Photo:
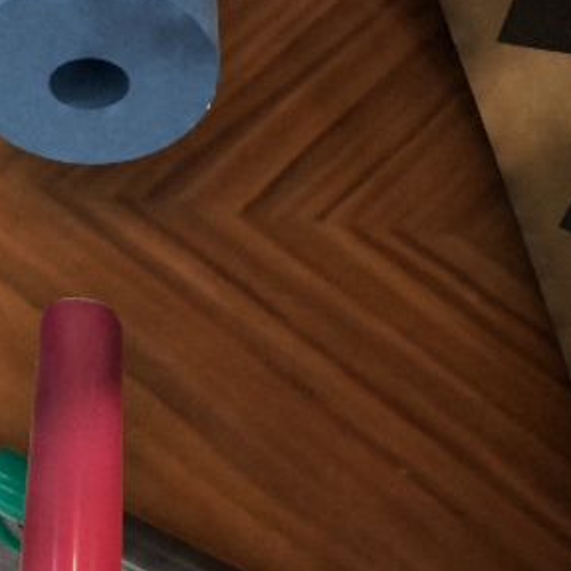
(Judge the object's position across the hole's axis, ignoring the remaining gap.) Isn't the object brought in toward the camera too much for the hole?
Yes
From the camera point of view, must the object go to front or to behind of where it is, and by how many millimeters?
To behind, 2.3 mm
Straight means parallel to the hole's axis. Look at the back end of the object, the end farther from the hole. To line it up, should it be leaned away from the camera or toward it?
Toward it
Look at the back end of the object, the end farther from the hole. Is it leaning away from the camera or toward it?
Away
